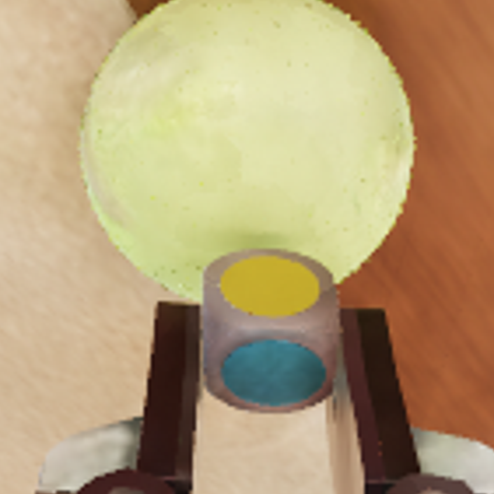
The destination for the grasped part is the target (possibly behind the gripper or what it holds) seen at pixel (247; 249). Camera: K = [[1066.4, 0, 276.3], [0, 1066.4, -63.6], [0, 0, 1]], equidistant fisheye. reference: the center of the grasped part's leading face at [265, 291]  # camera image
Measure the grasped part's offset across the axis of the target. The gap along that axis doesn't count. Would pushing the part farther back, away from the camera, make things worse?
No
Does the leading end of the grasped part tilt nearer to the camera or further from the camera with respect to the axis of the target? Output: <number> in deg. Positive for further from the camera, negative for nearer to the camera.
0
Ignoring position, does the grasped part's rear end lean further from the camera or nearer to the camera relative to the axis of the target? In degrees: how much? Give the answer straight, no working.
0 degrees
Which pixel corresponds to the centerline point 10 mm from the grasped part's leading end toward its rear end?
[266, 333]
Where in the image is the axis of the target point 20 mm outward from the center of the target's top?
[248, 327]
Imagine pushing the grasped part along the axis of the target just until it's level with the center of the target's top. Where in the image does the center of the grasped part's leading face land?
[263, 240]
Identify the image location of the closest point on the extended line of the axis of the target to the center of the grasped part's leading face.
[248, 300]
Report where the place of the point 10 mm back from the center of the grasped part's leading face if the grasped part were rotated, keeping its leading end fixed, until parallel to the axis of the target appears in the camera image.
[266, 333]
